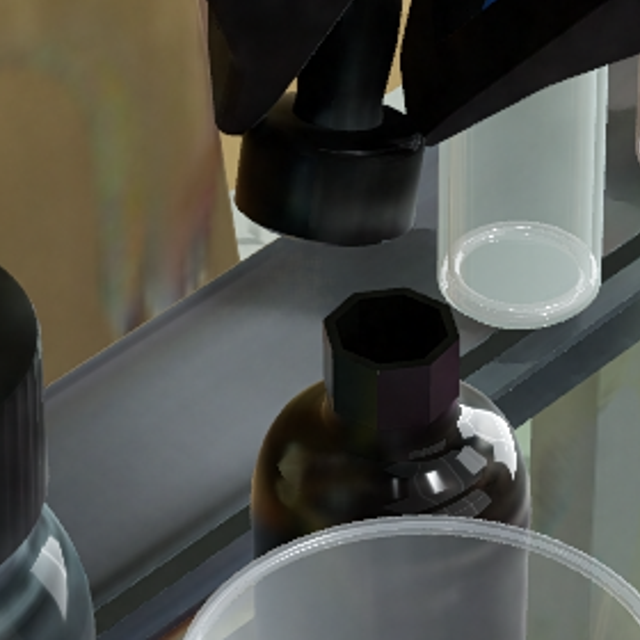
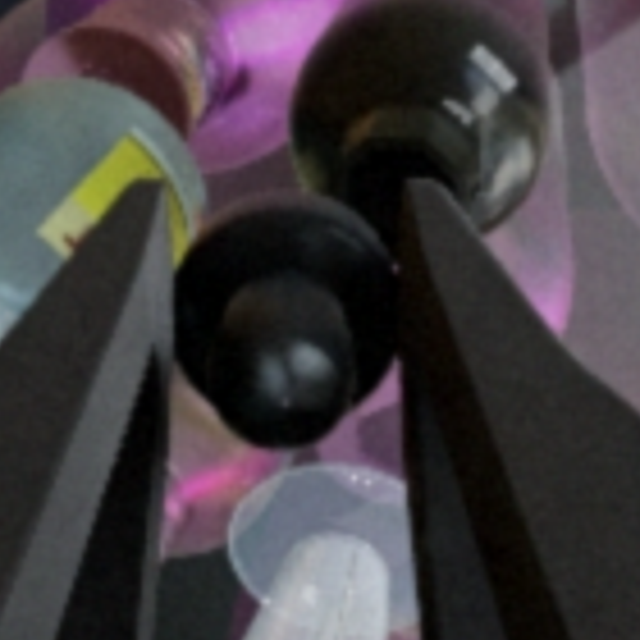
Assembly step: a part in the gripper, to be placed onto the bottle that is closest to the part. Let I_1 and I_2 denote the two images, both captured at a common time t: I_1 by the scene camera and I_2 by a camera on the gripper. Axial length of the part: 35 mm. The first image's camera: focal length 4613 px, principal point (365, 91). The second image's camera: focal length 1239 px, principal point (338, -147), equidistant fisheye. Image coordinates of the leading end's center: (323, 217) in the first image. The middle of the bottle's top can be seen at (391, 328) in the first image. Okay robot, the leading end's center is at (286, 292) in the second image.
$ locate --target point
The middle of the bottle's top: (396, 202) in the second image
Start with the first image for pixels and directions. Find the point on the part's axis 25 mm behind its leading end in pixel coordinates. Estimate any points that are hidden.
(349, 21)
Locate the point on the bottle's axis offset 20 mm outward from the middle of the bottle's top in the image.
(391, 198)
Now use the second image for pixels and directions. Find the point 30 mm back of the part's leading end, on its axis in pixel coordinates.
(280, 381)
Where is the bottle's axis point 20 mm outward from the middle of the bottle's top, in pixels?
(373, 281)
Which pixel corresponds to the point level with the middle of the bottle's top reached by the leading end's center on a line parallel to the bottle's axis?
(320, 214)
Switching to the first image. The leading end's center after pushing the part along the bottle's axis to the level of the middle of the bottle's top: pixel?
(324, 347)
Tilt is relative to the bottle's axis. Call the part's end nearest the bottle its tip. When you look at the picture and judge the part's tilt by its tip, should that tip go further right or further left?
The tip should go further right.
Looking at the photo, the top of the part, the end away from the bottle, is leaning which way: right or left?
right
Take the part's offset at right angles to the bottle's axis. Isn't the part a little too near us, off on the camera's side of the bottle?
Yes
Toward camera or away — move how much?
3.6 mm away from the camera.
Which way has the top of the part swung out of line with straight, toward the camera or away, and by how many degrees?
Away from the camera, 16°
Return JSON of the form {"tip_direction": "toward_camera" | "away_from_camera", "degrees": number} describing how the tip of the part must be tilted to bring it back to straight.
{"tip_direction": "away_from_camera", "degrees": 16}
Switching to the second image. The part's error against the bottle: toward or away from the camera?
Away
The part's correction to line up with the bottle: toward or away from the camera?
Toward
